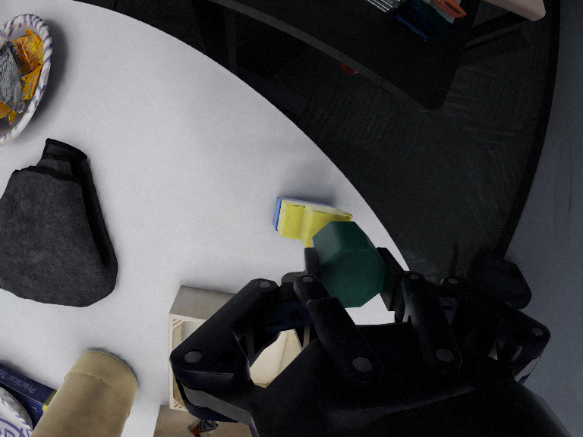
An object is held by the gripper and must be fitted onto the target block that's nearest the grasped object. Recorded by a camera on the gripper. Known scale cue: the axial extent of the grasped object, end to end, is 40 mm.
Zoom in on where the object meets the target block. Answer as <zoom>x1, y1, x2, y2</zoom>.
<zoom>300, 180, 420, 300</zoom>
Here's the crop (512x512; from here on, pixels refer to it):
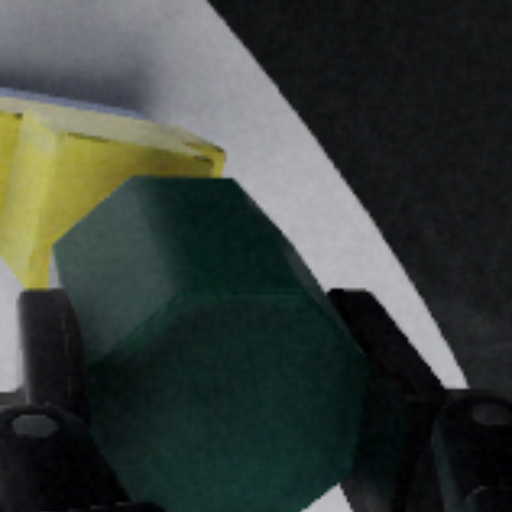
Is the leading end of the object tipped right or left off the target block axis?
right
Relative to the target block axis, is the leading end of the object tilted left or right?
right
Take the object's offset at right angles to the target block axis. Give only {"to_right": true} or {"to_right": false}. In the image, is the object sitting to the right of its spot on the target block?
{"to_right": false}
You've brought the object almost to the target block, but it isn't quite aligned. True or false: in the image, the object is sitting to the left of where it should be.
True
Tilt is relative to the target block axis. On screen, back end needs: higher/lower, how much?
Higher, 8°
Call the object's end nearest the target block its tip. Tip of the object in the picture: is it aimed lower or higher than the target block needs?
higher
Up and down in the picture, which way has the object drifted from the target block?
Down
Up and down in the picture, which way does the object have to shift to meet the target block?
Up
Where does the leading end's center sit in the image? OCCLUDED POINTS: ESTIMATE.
(168, 290)
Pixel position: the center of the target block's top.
(122, 227)
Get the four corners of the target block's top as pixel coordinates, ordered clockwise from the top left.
(58, 129), (220, 159), (180, 318), (21, 295)
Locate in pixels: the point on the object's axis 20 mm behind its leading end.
(192, 352)
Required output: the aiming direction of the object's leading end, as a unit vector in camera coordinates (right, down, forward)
[-0.02, -0.33, 0.94]
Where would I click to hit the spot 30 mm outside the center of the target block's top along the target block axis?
(179, 275)
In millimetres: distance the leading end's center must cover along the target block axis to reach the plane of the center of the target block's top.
32 mm
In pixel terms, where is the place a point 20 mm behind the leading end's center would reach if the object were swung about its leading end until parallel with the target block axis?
(216, 333)
